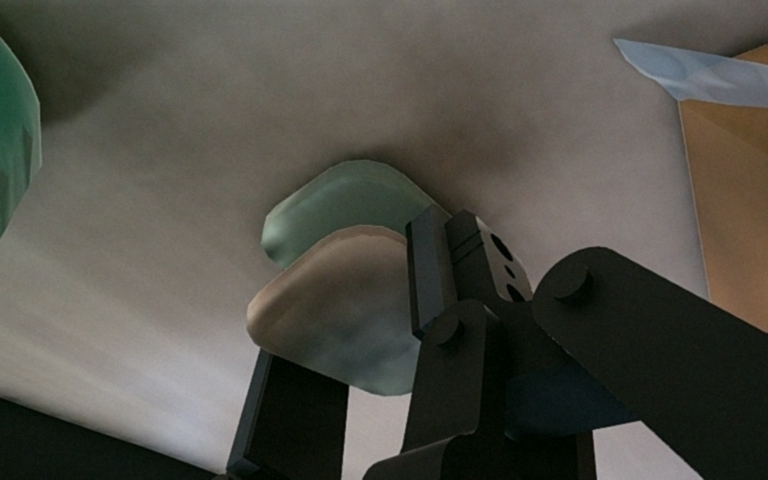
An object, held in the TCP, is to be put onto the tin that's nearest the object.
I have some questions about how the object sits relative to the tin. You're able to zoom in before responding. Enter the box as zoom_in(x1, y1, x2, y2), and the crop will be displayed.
zoom_in(140, 10, 610, 480)
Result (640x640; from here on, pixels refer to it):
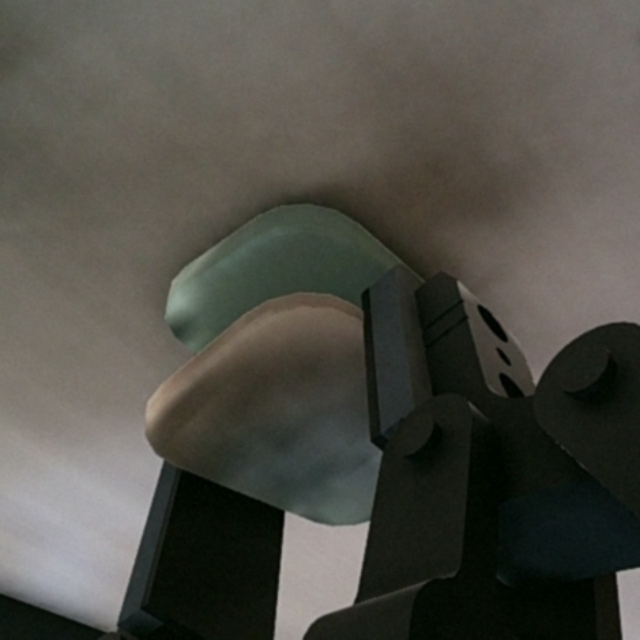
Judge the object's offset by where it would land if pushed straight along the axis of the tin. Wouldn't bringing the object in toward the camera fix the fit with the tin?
Yes
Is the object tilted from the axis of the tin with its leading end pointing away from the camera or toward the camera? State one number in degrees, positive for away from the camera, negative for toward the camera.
6
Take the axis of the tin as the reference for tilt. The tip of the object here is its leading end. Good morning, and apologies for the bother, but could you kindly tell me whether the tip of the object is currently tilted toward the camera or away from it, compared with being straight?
Away
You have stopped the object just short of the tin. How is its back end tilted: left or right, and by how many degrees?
Right, 14°
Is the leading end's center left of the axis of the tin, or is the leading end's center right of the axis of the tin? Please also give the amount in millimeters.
0.0 mm
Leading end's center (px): (326, 416)
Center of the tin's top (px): (331, 350)
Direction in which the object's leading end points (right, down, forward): [-0.19, -0.67, 0.72]
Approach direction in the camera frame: [0.06, -0.74, 0.66]
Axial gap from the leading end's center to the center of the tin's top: 13.0 mm
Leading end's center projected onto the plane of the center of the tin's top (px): (331, 353)
